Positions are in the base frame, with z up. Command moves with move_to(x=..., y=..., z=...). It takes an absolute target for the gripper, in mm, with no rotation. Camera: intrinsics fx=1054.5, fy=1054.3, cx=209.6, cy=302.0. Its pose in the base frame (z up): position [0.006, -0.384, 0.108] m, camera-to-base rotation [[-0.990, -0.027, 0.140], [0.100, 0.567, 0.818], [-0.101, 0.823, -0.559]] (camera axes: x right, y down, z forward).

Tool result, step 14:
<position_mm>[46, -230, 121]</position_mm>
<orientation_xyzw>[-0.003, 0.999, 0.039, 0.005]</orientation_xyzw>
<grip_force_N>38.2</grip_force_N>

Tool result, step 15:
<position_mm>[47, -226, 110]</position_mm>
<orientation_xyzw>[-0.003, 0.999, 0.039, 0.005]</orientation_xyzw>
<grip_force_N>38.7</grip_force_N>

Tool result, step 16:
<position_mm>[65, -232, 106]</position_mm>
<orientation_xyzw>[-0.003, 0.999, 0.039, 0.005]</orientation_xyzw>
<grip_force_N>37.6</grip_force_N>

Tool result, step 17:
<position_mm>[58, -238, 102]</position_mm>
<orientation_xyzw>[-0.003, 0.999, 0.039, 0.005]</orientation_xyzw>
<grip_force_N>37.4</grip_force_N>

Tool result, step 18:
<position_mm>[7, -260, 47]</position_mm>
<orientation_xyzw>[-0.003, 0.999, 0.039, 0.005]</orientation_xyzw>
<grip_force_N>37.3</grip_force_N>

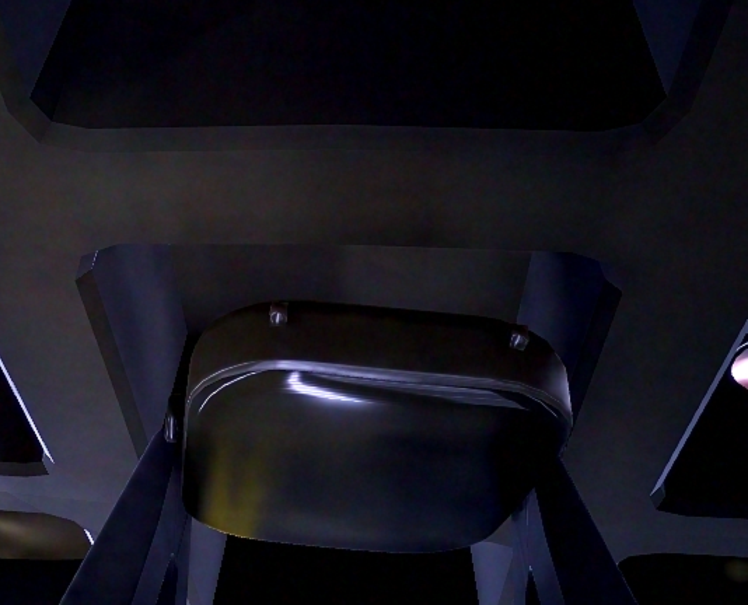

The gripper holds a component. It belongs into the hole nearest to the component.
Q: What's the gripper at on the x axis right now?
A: 7

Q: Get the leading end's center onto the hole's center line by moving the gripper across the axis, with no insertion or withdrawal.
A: move_to(x=9, y=-250, z=47)

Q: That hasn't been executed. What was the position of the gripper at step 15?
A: [47, -226, 110]
